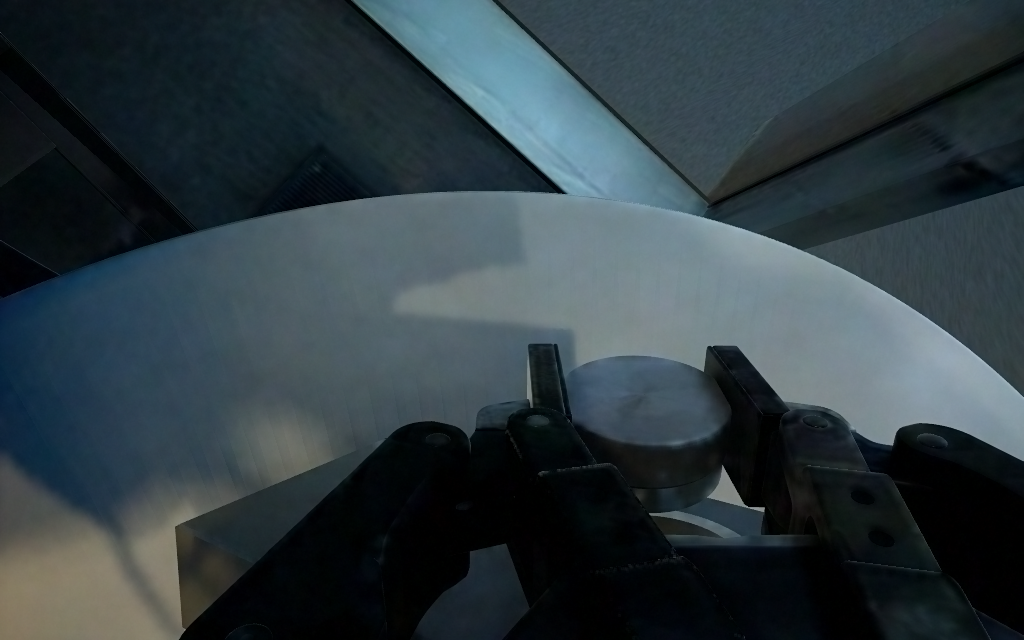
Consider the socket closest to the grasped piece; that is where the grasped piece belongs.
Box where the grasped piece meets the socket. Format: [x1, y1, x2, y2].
[480, 290, 830, 640]
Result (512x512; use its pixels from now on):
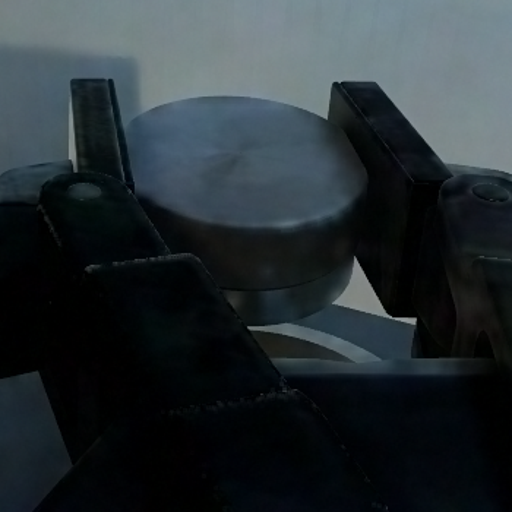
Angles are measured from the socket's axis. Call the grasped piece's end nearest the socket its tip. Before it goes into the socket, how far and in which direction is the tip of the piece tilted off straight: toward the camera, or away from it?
14° away from the camera
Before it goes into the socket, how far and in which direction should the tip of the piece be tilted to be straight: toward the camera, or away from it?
14° toward the camera
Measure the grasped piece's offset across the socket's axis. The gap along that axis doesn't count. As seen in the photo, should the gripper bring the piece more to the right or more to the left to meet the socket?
It should bring it more to the right.
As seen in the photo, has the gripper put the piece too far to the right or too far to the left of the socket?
It has put it too far to the left.
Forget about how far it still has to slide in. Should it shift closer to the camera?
Yes
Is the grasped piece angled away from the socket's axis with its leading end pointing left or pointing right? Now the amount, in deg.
0°
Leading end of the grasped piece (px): (231, 247)
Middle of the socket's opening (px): (259, 387)
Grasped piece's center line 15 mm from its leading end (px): (236, 168)
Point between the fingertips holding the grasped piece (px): (216, 132)
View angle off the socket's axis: 61°
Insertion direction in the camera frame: [-0.02, 0.98, 0.19]
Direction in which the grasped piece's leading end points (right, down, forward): [0.02, 0.91, 0.42]
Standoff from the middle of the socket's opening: 22.0 mm
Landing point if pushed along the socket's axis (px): (223, 373)
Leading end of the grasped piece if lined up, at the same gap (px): (268, 259)
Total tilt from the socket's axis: 14°
